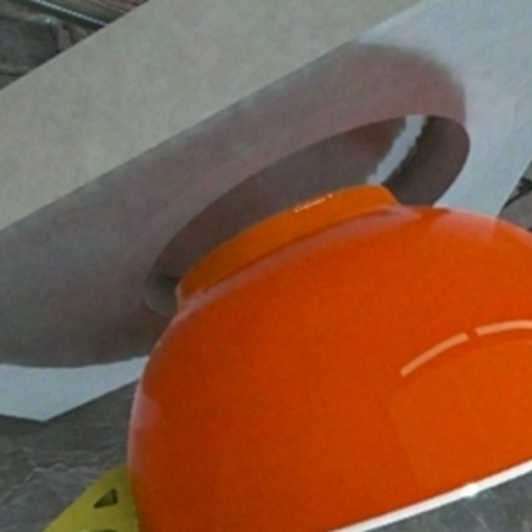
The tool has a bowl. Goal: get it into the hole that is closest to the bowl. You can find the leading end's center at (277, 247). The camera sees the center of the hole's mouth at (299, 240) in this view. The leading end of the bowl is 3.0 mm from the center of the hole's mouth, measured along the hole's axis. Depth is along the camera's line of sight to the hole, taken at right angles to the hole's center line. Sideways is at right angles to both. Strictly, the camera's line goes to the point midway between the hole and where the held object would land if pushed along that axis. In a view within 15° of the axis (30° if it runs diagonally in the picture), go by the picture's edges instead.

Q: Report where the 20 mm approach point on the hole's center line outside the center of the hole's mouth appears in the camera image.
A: (331, 308)

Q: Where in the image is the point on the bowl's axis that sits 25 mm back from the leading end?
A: (318, 341)

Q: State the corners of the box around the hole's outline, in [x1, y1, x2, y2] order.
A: [144, 115, 470, 319]

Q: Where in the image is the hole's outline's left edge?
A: (156, 312)

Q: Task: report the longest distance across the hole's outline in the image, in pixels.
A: 361 px

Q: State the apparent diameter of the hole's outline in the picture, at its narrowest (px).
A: 127 px

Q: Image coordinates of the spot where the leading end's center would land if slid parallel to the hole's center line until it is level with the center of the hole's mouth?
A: (272, 236)

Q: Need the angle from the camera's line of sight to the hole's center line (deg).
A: 69.2°

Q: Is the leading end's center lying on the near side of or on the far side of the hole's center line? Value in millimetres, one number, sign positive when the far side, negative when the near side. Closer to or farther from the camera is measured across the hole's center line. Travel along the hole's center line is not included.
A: -10.5

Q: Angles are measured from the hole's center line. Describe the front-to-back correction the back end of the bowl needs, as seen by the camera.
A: Leaning toward the camera

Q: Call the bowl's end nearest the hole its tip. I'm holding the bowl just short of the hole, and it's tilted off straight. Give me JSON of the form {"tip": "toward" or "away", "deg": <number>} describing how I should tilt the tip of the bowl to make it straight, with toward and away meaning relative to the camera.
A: {"tip": "away", "deg": 6.7}
